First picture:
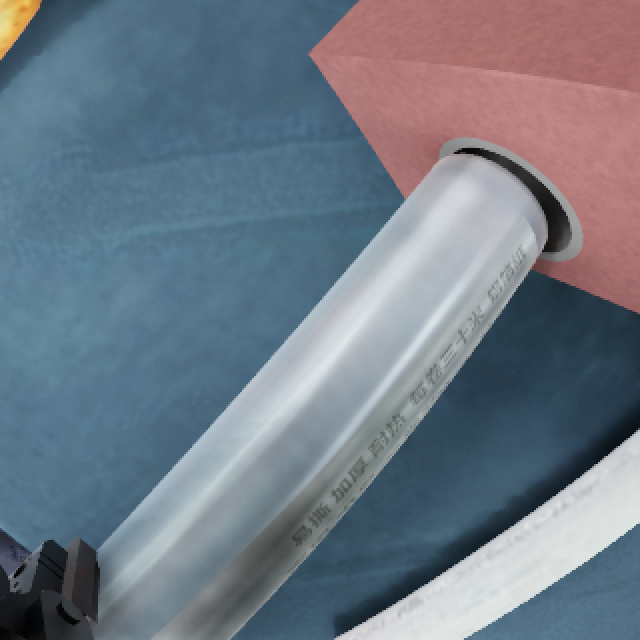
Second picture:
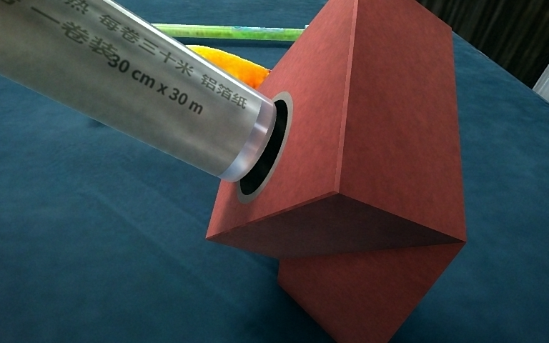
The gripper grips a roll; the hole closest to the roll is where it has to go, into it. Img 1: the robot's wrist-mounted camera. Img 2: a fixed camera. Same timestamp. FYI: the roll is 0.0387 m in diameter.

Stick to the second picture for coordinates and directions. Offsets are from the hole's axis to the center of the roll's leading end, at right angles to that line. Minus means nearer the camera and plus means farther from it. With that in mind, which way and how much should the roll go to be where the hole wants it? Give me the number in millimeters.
-3.9 mm
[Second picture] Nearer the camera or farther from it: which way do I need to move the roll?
Nearer the camera.
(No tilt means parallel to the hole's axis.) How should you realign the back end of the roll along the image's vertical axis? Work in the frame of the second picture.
Tilt it down
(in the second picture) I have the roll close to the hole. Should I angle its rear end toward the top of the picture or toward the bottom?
Bottom
